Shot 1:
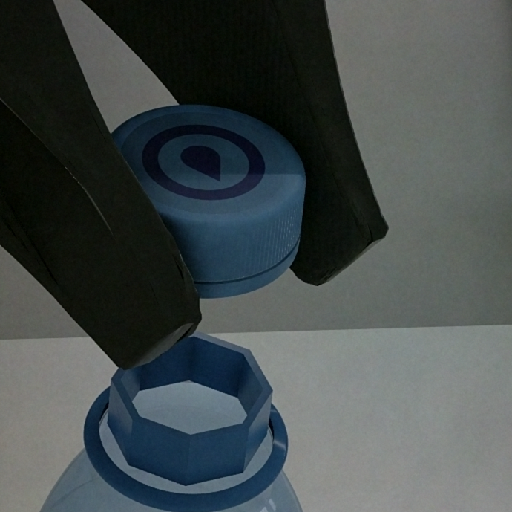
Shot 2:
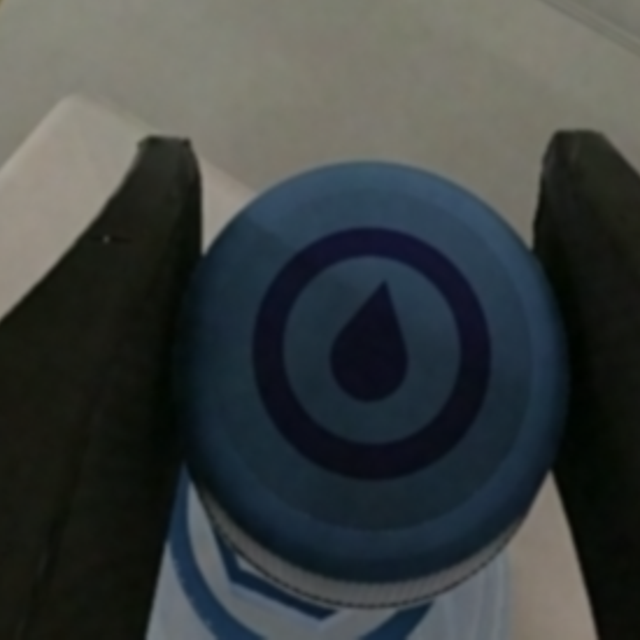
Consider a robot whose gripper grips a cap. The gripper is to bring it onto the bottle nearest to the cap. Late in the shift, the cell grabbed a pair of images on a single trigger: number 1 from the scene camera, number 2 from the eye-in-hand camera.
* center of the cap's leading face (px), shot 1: (195, 232)
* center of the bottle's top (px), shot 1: (192, 384)
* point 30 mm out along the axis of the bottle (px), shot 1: (208, 240)
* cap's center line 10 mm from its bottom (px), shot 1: (201, 179)
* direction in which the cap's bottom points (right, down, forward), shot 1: [-0.16, 0.77, 0.62]
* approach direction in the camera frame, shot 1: [-0.15, 0.75, 0.65]
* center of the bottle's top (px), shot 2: (316, 476)
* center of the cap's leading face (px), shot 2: (365, 391)
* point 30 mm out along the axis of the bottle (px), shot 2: (329, 399)
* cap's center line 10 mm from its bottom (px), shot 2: (369, 358)
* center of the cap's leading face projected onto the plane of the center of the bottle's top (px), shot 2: (344, 477)
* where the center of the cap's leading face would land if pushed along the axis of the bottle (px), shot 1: (177, 391)
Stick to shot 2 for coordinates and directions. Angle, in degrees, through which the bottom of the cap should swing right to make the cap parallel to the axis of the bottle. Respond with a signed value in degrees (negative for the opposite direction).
-2
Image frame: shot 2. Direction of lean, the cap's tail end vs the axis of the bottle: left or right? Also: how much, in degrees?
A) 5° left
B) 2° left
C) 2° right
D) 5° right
B
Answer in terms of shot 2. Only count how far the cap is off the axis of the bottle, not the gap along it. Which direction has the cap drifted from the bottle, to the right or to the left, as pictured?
It has drifted to the right.
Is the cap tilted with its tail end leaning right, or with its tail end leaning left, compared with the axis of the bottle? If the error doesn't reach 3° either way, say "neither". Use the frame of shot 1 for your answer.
neither
